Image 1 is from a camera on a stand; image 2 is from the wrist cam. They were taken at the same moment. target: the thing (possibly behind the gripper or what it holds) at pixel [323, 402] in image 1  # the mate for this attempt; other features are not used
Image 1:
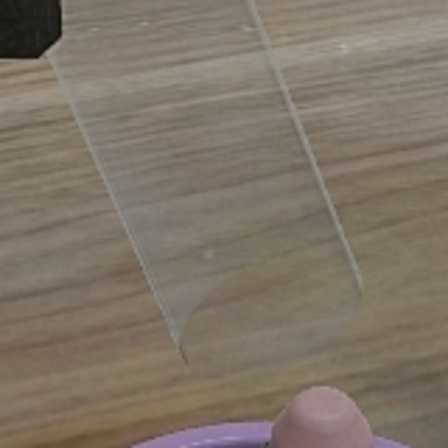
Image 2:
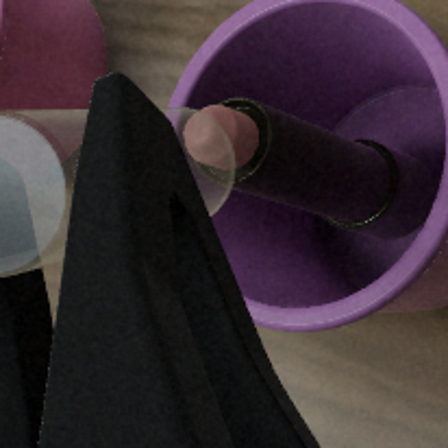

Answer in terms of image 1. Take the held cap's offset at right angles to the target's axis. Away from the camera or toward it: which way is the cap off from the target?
away
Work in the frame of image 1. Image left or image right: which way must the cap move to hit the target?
Image right
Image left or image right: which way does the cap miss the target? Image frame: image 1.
Image left
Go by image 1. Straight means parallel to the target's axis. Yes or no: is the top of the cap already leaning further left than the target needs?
yes
